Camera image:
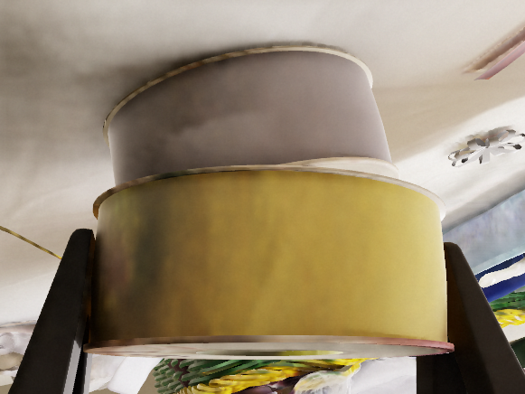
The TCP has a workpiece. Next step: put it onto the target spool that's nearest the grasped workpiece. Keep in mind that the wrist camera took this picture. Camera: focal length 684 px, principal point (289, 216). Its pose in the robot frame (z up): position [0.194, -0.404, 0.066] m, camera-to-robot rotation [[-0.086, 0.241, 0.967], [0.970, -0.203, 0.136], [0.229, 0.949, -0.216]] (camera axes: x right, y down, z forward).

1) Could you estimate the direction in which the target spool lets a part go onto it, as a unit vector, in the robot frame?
[0.00, 0.00, -1.00]

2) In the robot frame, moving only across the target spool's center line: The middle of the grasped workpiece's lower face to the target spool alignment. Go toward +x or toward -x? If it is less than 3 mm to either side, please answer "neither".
+x

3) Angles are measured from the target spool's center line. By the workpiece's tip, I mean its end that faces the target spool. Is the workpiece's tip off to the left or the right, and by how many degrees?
The right, 13°

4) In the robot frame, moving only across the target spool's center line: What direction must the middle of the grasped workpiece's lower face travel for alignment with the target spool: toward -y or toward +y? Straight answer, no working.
+y

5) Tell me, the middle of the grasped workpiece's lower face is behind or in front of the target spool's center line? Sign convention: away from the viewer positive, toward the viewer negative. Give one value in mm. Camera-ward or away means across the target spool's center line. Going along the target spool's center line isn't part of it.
-30

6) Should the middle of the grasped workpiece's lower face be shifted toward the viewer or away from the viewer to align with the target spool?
away

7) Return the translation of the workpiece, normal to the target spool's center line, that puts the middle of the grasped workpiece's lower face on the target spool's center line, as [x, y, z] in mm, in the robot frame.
[30.0, 2.0, 0.0]

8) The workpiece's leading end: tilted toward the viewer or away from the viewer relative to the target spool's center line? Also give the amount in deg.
away, 1 degree

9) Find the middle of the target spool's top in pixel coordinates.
(263, 213)

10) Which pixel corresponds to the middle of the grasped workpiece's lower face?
(270, 218)

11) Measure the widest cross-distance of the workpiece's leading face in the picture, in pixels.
352 px

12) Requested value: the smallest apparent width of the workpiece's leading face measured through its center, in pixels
86 px

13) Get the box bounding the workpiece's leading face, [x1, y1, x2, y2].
[92, 164, 445, 250]

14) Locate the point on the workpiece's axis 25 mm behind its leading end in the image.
(269, 344)

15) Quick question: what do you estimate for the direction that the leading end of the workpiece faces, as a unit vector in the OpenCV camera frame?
[0.00, -0.97, 0.24]

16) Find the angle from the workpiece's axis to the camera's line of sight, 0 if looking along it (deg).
76 degrees

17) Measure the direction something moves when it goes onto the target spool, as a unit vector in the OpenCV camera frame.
[-0.23, -0.95, 0.22]

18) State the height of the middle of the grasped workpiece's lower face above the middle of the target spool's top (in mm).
8 mm

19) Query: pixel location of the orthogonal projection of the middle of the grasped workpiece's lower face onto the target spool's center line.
(271, 246)

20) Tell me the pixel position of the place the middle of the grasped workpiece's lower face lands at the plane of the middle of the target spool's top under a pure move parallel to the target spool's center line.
(261, 179)

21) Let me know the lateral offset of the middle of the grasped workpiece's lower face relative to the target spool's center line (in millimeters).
30 mm
